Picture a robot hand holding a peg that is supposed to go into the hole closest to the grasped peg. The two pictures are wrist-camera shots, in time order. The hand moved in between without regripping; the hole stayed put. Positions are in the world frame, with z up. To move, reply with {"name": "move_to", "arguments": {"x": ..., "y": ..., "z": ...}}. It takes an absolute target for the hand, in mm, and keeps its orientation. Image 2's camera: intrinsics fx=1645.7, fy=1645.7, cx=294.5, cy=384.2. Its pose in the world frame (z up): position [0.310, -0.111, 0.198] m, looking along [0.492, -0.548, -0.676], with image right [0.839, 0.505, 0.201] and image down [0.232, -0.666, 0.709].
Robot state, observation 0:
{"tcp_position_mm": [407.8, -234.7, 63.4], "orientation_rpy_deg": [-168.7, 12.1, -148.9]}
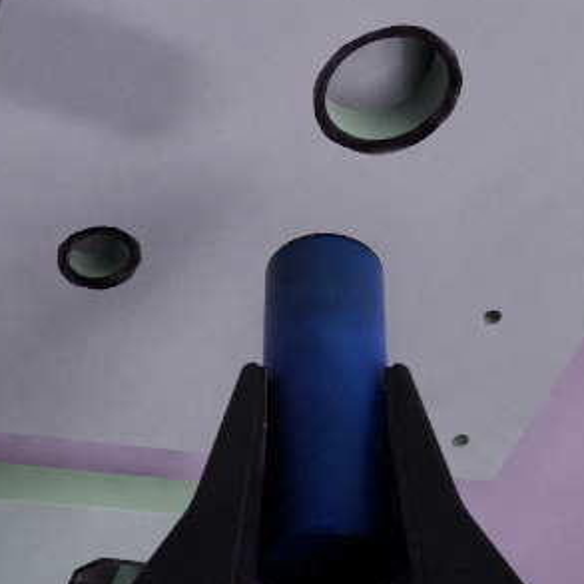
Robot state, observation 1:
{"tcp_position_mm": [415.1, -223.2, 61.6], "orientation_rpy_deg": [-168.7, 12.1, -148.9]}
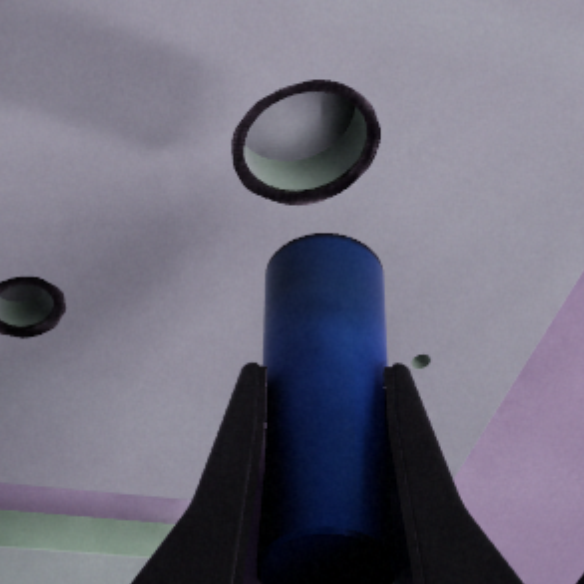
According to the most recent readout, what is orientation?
[-168.7, 12.1, -148.9]
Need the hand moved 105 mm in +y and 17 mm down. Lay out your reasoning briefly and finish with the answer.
Now at [415.1, -223.2, 61.6]
Move by [0.0, 105.0, -17.0]
x: 415.1 + 0.0 = 415.1
y: -223.2 + 105.0 = -118.2
z: 61.6 - 17.0 = 44.6
So: {"name": "move_to", "arguments": {"x": 415.1, "y": -118.2, "z": 44.6}}
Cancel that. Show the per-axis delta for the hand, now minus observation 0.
[7.3, 11.5, -1.8]
